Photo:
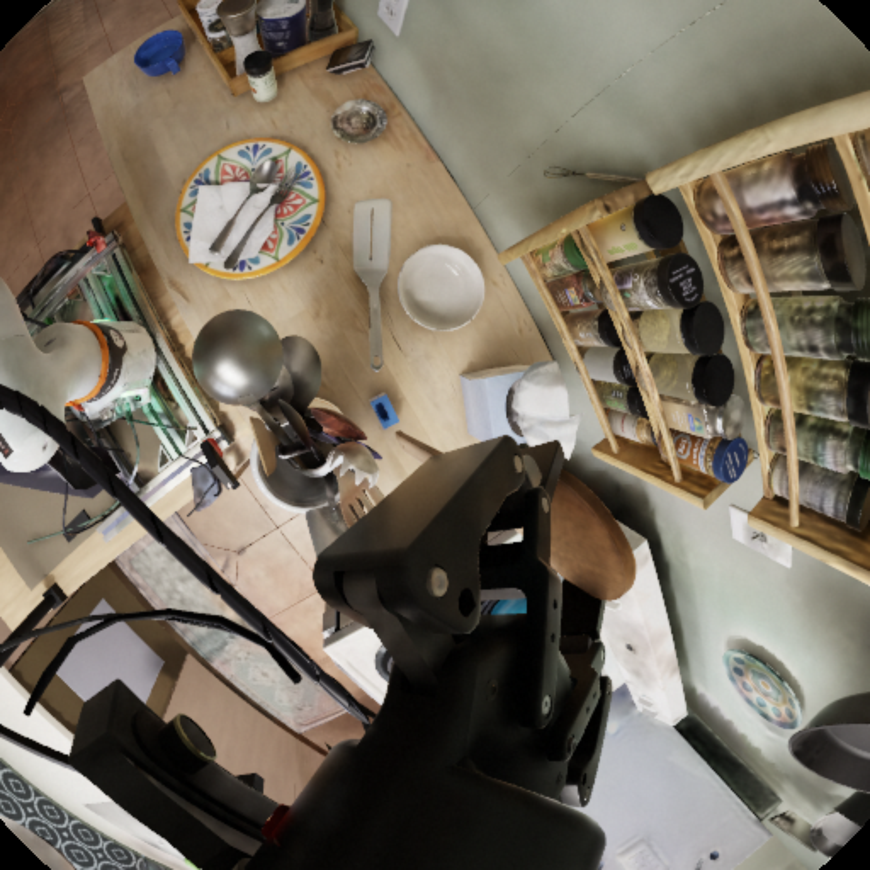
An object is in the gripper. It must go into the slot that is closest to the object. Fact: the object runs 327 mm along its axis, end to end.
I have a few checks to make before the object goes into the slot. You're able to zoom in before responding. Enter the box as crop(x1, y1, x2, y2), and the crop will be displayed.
crop(320, 360, 490, 530)
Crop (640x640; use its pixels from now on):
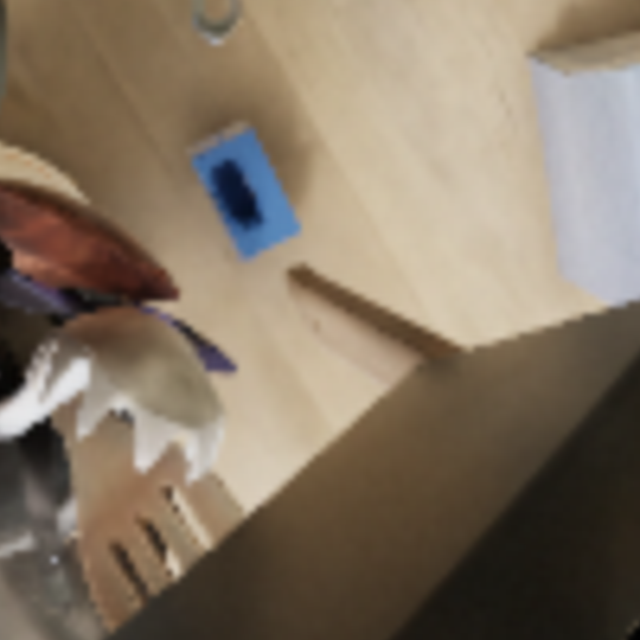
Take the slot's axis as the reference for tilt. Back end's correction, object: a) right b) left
b
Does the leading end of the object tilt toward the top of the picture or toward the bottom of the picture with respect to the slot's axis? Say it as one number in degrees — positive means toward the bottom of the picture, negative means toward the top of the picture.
4
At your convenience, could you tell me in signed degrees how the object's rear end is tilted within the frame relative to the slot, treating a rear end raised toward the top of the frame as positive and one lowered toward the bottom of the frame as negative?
+4°
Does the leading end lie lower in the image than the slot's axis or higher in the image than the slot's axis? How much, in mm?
Unclear from this view: probably between 10.0 mm higher and 2.0 mm lower. A closer look or another angle would help.
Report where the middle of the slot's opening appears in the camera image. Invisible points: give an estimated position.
[238, 195]
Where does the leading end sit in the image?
[308, 304]
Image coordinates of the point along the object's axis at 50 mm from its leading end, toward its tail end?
[356, 331]
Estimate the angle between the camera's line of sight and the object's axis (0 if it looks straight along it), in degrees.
16°
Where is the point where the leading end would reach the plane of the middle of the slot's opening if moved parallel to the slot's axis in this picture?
[236, 192]
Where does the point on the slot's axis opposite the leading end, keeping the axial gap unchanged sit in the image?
[312, 309]
